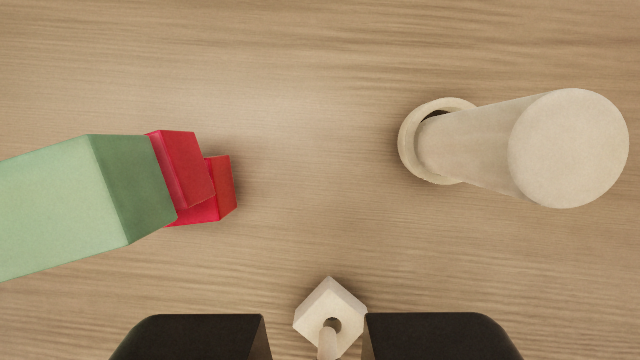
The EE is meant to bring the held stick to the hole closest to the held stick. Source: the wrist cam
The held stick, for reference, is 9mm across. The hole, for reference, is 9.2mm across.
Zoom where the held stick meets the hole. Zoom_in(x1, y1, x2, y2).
zoom_in(280, 260, 380, 360)
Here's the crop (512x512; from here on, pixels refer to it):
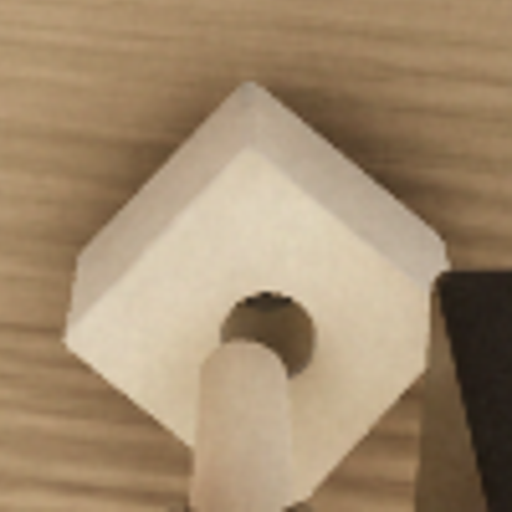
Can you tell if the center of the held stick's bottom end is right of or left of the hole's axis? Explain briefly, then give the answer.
Leading end at (242, 380), hole at (268, 339)
Gap along the axis ≈ 1.7 mm
Pushed straight in, it lands at (242, 370)
Its miss has a component of 26.5 px left
Scale that way ≈ 9.9 px/mm
Offset = 26.5 / 9.9 = 2.7 mm
So: left
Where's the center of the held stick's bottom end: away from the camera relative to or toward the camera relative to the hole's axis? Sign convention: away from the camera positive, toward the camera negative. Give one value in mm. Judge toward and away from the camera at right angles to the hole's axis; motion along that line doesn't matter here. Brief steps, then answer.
Leading end at (242, 380), hole at (268, 339)
Gap along the axis ≈ 1.7 mm
Pushed straight in, it lands at (242, 370)
Its miss has a component of 30.2 px away from the camera
Scale that way ≈ 9.23 px/mm
Offset = 30.2 / 9.23 = 3.3 mm
So: 3.3
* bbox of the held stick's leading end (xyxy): [198, 338, 287, 422]
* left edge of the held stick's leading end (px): (198, 380)
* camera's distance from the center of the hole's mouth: 18.1 cm
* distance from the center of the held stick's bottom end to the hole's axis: 4.2 mm
